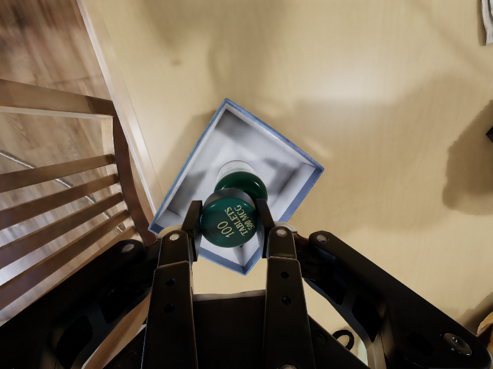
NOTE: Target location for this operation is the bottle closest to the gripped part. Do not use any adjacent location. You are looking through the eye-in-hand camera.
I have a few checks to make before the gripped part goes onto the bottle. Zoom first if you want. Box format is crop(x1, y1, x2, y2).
crop(190, 150, 300, 260)
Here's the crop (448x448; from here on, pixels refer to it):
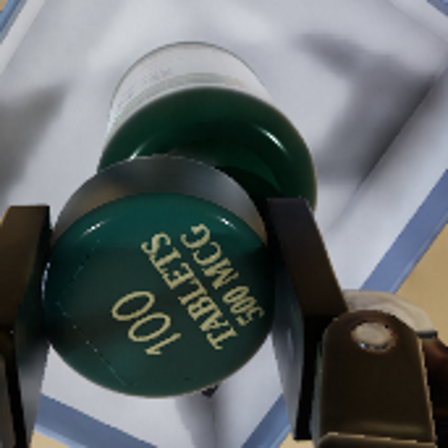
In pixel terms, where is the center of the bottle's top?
(217, 242)
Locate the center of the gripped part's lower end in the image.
(160, 252)
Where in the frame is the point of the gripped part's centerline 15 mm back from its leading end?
(159, 297)
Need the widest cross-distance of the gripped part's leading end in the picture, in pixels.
215 px
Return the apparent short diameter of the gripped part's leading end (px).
186 px
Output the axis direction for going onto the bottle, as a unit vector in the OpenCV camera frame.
[-0.10, -0.26, 0.96]
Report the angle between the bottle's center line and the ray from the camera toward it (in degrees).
23.4 degrees
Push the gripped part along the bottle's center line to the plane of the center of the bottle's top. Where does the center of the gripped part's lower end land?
(159, 242)
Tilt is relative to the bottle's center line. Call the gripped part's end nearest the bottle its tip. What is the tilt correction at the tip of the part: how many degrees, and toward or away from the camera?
6.5° away from the camera
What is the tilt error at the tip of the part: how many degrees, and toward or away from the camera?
6.5° toward the camera
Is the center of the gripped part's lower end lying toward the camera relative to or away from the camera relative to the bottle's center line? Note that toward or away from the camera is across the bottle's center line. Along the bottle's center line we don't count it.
Toward
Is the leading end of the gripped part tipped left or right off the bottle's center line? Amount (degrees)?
Right, 1.9 degrees
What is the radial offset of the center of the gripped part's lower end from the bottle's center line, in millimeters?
11.1 mm
